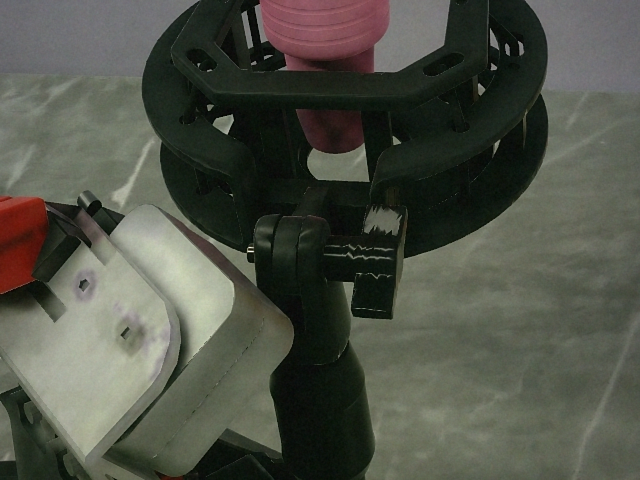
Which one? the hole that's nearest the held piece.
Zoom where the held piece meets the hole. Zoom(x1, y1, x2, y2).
zoom(180, 0, 490, 310)
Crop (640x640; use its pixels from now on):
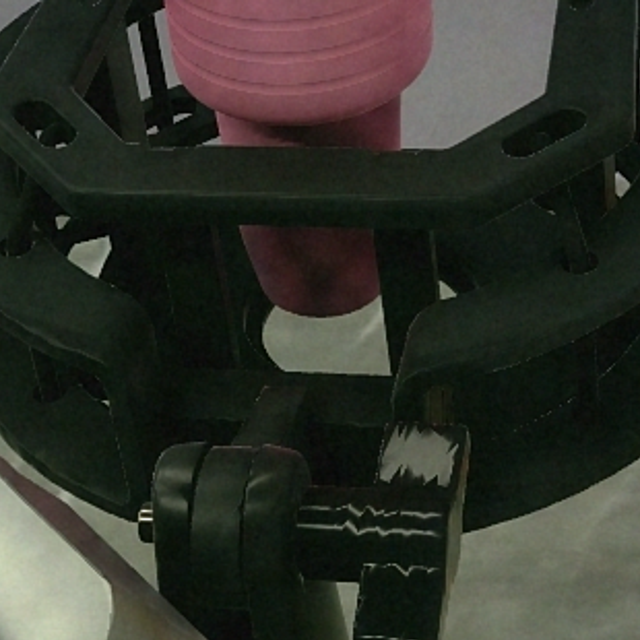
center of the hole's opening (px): [358, 302]
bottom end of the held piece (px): [325, 284]
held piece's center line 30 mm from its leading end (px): [307, 90]
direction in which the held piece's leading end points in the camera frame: [0.08, 0.74, 0.66]
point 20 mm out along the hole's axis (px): [344, 181]
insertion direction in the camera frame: [0.11, 0.73, 0.67]
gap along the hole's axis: 8.6 mm
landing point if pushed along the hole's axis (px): [332, 334]
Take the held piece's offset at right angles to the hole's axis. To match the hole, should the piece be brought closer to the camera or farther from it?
Farther
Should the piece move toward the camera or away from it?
away
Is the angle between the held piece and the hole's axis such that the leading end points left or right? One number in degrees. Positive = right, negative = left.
-1
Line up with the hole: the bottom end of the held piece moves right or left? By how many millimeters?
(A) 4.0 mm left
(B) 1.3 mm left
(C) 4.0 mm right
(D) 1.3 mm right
C
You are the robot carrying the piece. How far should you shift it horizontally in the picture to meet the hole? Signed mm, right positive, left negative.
+4.0 mm
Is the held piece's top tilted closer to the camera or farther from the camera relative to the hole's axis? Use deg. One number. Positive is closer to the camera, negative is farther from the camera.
-1
